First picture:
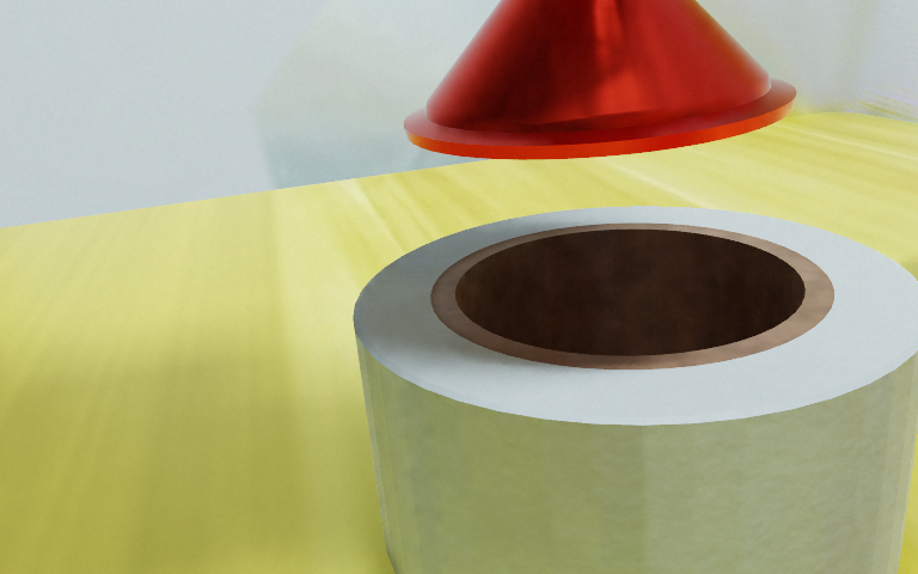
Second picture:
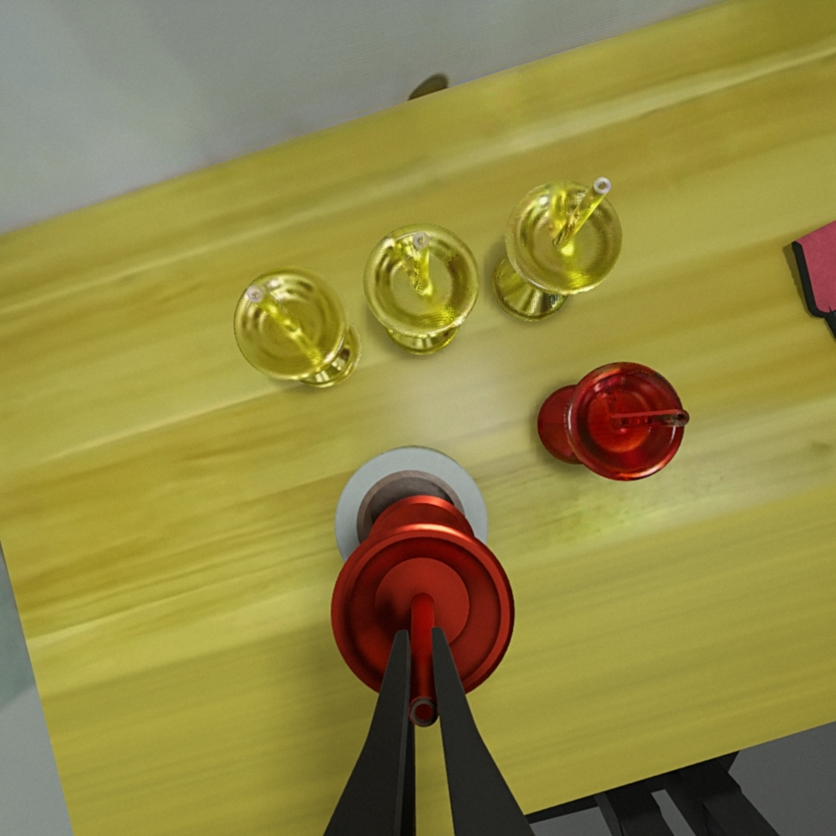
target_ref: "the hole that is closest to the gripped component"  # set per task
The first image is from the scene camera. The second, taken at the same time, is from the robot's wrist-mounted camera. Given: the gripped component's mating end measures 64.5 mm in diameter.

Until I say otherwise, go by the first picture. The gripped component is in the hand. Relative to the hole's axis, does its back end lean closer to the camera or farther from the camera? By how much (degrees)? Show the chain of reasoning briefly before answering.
Leading end at [592, 113]
10 mm back along its center line: [589, 53]
If it were straight, that would be at [590, 52]
The difference has a component of 0.1 px closer to the camera
At about 0.66 px/mm, that's 0.1 / 0.66 = 0.2 mm
Its back end leans asin(0.2 / 10) = 1° that way, so its leading end points farther from the camera
So: Closer, 1°
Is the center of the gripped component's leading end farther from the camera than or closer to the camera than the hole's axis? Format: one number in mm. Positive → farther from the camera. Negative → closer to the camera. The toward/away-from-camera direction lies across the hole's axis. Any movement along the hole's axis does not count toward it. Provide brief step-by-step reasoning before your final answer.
The first picture: leading end at [592, 113], hole at [622, 280]
The second picture: leading end at [421, 549], hole at [411, 525]
Let g be the gap along the axis, d the offset away from the first picture's camera, and s the offset to the right in the first picture
s ≈ -4.9 mm
In the first picture it looks 28.7 mm out along the axis: 0.93 g + 0.36 d + 0.01 s = 28.7
In the second picture it looks 8.4 mm across the axis (right is positive): -1.0 d - 0.01 s = 8.4
Solving: g = 34.1 mm, d = -8.4 mm
So: -8.4
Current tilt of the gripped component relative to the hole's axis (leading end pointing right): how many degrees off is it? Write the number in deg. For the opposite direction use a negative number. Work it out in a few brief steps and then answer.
Leading end at [592, 113]
10 mm back along its center line: [589, 53]
If it were straight, that would be at [590, 52]
The difference has a component of 1.3 px left
At about 6.09 px/mm, that's 1.3 / 6.09 = 0.2 mm
Its back end leans asin(0.2 / 10) = 1° that way, so its leading end points right
So: 1
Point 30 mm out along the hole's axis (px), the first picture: [621, 126]
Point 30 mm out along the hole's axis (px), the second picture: [409, 537]
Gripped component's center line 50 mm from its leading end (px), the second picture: [422, 585]
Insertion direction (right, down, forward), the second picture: [0.02, 0.03, 1.00]
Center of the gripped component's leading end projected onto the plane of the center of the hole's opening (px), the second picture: [422, 534]
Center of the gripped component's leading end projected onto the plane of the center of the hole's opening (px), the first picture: [596, 297]
